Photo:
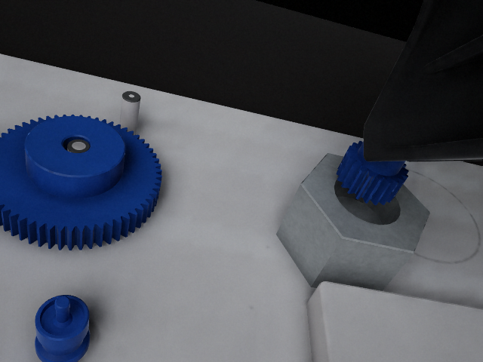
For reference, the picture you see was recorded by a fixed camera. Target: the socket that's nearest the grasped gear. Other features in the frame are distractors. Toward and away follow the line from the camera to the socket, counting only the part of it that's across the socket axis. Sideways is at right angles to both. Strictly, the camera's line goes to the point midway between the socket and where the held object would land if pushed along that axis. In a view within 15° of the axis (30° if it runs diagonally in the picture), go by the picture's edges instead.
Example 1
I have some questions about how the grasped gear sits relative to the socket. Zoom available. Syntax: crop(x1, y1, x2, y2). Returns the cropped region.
crop(290, 130, 430, 270)
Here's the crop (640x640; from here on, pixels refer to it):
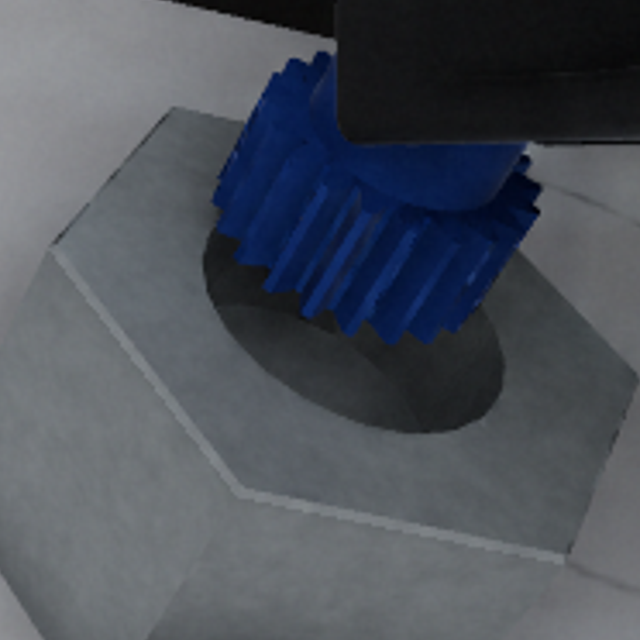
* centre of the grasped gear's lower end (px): (343, 243)
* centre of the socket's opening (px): (353, 310)
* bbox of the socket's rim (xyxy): [202, 200, 504, 433]
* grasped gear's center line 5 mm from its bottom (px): (371, 197)
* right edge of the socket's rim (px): (499, 396)
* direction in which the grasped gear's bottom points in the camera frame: [-0.25, 0.72, 0.64]
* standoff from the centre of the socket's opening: 4.4 mm
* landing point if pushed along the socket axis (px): (320, 281)
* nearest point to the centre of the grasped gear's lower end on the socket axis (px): (378, 272)

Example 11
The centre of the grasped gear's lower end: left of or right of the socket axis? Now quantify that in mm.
left, 3.4 mm

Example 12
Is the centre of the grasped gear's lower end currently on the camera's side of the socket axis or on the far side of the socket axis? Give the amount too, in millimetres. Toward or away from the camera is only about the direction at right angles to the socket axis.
far side, 1.1 mm

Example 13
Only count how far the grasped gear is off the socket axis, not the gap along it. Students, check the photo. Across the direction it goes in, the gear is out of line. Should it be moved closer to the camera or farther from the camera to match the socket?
Closer
